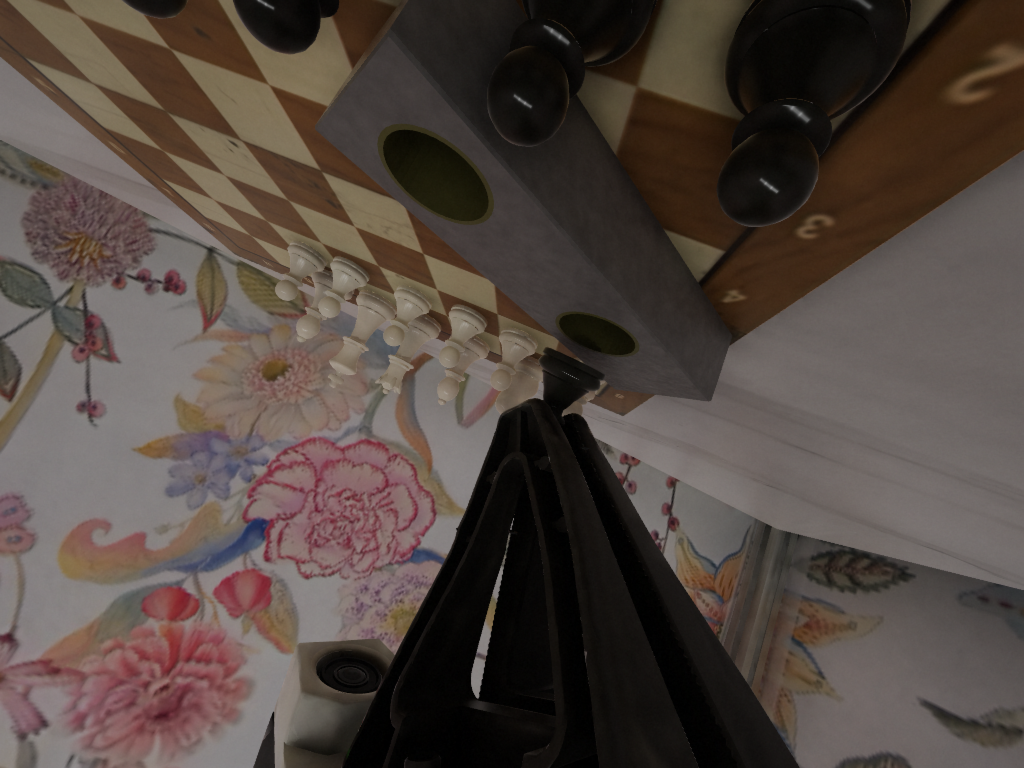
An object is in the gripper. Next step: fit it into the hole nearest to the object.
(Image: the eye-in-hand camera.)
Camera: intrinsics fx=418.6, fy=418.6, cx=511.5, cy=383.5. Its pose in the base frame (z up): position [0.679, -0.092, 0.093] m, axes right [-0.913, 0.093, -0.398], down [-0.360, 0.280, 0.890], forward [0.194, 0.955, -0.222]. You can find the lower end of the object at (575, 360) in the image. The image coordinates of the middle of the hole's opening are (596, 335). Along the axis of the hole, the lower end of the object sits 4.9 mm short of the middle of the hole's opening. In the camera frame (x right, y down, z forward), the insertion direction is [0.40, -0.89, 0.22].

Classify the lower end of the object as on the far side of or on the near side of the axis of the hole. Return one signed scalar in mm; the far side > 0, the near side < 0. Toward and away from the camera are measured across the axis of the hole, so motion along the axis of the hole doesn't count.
6.5
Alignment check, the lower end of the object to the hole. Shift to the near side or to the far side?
near side
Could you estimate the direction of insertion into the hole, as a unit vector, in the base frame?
[0.00, 0.00, -1.00]
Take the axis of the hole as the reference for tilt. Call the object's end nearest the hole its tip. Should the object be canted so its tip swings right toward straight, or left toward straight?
Left
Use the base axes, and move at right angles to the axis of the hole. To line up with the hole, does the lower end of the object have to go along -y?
yes
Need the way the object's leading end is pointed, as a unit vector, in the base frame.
[-0.09, -0.30, -0.95]
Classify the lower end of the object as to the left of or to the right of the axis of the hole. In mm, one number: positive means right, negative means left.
-2.2
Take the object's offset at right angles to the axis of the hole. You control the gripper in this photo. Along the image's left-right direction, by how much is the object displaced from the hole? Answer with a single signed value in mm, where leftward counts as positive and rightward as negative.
+2.2 mm
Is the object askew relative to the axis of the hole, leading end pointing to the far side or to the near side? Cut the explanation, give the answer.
near side
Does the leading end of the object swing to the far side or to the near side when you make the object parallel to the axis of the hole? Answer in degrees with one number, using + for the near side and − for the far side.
-18
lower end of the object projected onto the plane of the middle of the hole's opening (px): (583, 342)
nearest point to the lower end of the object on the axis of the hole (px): (588, 354)
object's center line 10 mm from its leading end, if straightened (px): (559, 398)
